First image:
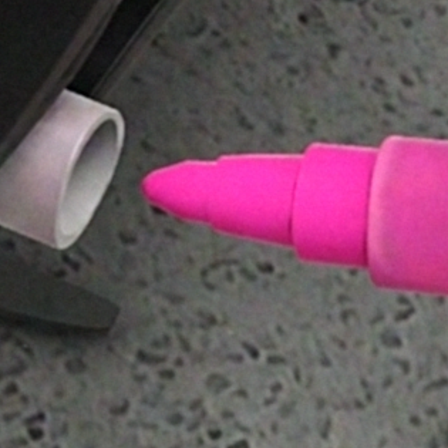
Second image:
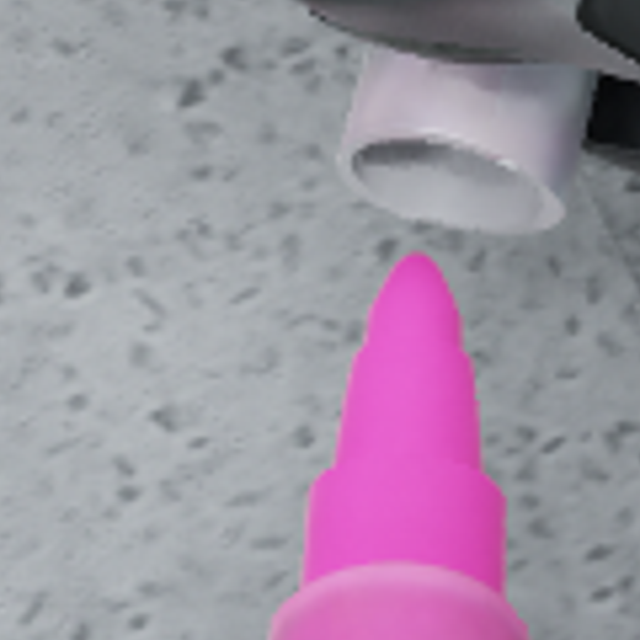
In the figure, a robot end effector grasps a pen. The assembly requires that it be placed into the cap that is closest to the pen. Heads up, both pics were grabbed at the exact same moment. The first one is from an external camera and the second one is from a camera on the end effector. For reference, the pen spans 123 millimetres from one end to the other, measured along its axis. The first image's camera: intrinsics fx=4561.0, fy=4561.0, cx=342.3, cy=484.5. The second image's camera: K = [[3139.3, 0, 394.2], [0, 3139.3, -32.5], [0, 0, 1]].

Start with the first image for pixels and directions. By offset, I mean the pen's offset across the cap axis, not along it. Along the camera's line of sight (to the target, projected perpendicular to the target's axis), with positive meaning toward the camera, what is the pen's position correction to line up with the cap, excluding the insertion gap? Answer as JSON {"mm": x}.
{"mm": -2.1}
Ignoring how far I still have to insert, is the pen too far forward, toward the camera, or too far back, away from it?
It's too far forward.
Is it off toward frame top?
Yes
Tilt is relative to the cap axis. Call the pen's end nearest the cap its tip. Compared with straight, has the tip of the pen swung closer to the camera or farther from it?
farther
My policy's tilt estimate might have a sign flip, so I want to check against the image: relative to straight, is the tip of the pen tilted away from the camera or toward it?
The tip is tilted away from the camera.
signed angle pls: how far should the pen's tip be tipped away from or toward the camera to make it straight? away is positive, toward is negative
-2°
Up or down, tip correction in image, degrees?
Up 16°
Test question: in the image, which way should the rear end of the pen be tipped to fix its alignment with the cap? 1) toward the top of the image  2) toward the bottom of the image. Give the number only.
2
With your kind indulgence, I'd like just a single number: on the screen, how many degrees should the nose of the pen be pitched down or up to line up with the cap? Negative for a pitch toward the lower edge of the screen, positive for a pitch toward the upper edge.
+16°
